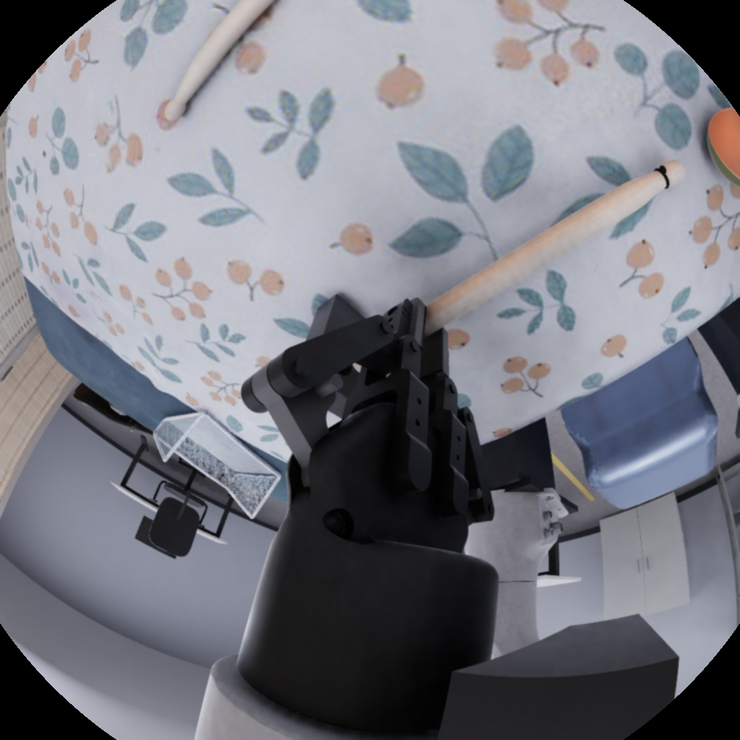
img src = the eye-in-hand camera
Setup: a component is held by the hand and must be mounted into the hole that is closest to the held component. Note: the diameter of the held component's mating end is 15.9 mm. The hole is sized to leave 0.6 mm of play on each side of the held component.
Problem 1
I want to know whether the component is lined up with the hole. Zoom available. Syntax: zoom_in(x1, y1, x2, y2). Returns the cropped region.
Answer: zoom_in(310, 330, 410, 430)
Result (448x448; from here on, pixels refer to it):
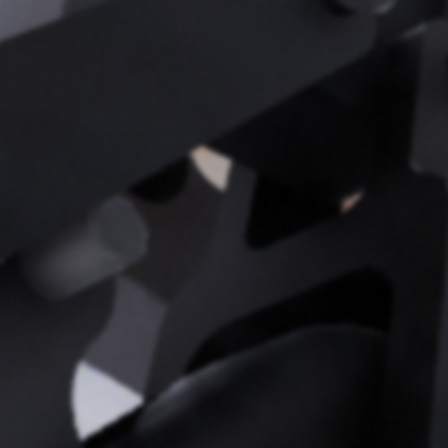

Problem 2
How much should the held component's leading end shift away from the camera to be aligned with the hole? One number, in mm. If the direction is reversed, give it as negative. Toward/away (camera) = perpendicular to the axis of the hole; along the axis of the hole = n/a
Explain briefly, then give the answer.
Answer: Leading end at [209, 156], hole at [143, 146]
Gap along the axis ≈ 5.9 mm
Pushed straight in, it lands at [180, 171]
Its miss has a component of 20.0 px farther from the camera
Scale that way ≈ 4.49 px/mm
Offset = 20.0 / 4.49 = 4.5 mm
Answer: -4.5

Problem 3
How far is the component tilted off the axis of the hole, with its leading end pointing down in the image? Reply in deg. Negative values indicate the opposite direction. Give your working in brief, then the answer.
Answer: Leading end at [209, 156]
10 mm back along its center line: [262, 123]
If it were straight, that would be at [261, 129]
The difference has a component of 5.2 px up in the image
At about 7.35 px/mm, that's 5.2 / 7.35 = 0.7 mm
Its back end leans asin(0.7 / 10) = 4° that way, so its leading end points down in the image
Answer: +4

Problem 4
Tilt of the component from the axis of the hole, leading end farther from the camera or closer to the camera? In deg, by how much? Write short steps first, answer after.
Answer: If it were straight, the component would be seen about 52° from end-on
It's seen about 59° from end-on
Its back end leans 59 - 52 = 7° farther from the camera, so its leading end points closer to the camera
Answer: closer, 7 degrees
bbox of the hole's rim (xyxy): [97, 89, 188, 203]
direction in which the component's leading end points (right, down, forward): [-0.74, 0.45, 0.49]
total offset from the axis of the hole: 7.2 mm
